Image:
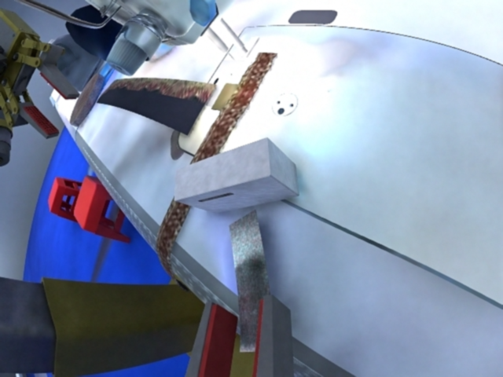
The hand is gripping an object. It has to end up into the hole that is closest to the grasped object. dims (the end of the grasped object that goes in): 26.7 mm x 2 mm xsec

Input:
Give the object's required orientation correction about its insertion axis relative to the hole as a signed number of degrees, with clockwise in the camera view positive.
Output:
14.5°

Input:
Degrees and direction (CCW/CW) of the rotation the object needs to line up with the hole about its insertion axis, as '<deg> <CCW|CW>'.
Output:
14.5 CW

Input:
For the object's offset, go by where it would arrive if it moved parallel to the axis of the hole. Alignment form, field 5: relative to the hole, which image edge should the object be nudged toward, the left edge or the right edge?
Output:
Left edge

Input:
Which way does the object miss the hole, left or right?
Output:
right

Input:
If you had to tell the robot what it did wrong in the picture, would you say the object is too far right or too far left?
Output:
I'd say it's too far right.

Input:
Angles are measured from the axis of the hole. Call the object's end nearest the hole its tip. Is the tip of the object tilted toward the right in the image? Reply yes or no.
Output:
no

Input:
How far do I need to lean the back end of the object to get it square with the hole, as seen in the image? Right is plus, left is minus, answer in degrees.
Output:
-2.4°

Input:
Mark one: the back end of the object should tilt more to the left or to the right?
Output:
left

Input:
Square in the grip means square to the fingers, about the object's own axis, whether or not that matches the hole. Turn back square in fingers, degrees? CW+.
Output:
+16.2°

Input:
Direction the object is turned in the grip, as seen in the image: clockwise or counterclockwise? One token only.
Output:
counterclockwise

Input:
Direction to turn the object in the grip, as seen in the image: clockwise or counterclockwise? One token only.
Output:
clockwise

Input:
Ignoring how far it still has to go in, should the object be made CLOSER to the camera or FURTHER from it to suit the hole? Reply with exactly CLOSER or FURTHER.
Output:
CLOSER

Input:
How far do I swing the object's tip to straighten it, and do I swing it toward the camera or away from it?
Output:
13.7°, toward the camera

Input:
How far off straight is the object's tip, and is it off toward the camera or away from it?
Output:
13.7°, away from the camera

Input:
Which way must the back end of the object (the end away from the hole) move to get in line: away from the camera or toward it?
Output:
Away from the camera
